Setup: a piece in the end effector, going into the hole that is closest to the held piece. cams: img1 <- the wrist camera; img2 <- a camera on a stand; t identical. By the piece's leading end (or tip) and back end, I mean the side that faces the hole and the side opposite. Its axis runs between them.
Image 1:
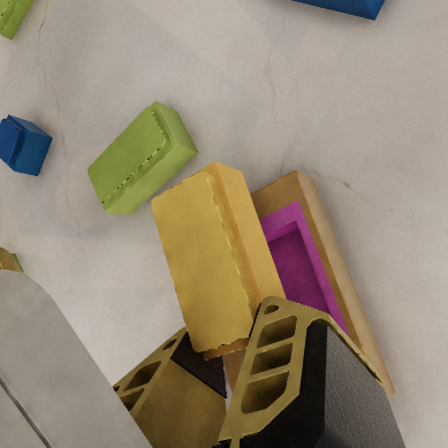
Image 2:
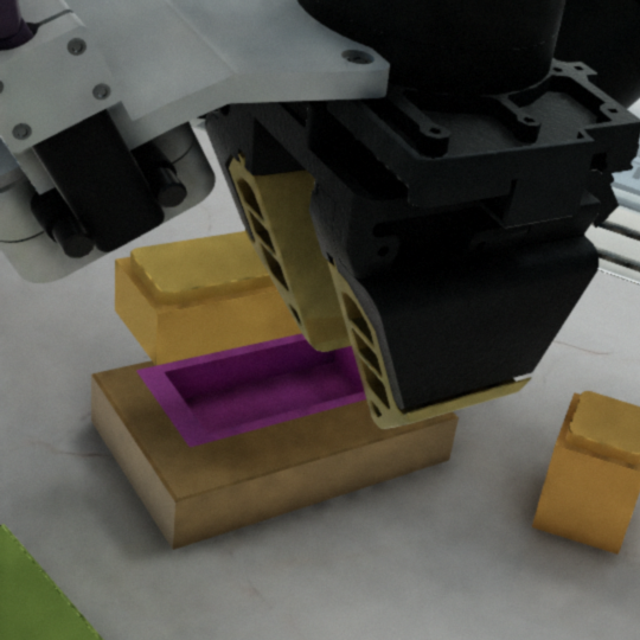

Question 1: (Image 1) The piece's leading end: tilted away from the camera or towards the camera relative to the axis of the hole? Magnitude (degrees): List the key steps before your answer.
Leading end at (234, 263)
20 mm back along its center line: (205, 261)
If it were straight, that would be at (204, 262)
The difference has a component of 1.1 px towards the camera
At about 2.35 px/mm, that's 1.1 / 2.35 = 0.5 mm
Its back end leans asin(0.5 / 20) = 1° that way, so its leading end points away from the camera
Final answer: 1° away

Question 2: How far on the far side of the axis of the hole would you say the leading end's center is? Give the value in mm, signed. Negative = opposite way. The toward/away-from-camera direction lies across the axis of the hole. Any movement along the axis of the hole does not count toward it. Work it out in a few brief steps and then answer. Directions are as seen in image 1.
Image 1: leading end at (234, 263), hole at (287, 305)
Image 2: leading end at (232, 317), hole at (277, 379)
Let g be the gap along the axis, d the offset away from image 1's camera, and s the offset downward in image 1
s ≈ -18.3 mm
In image 1 it looks 17.7 mm out along the axis: 0.42 g + 0.9 d + 0.1 s = 17.7
In image 2 it looks 18.5 mm out along the axis: 0.79 g - 0.6 d + 0.14 s = 18.5
Solving: g = 31.9 mm, d = 6.8 mm
Final answer: +6.8

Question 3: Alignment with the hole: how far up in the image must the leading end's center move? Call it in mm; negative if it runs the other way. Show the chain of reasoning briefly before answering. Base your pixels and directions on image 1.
Leading end at (234, 263), hole at (287, 305)
Gap along the axis ≈ 32.0 mm
Pushed straight in, it lands at (271, 264)
Its miss has a component of 41.0 px up in the image
Scale that way ≈ 2.25 px/mm
Offset = 41.0 / 2.25 = 18.2 mm
Final answer: -18.2
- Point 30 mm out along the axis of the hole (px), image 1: (254, 309)
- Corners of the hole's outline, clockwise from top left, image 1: (233, 250), (296, 220), (351, 370), (278, 389)
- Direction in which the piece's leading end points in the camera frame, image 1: [0.52, 0.04, 0.86]
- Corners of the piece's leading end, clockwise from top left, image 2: (114, 310), (298, 275), (343, 324), (155, 366)
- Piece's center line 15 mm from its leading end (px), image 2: (235, 278)
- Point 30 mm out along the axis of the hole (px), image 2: (285, 309)
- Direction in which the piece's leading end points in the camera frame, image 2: [-0.23, 0.81, 0.53]
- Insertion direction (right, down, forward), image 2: [-0.24, 0.80, 0.55]
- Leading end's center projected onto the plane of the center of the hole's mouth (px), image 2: (226, 394)

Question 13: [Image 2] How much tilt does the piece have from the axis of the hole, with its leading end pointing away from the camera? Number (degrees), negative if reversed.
-1
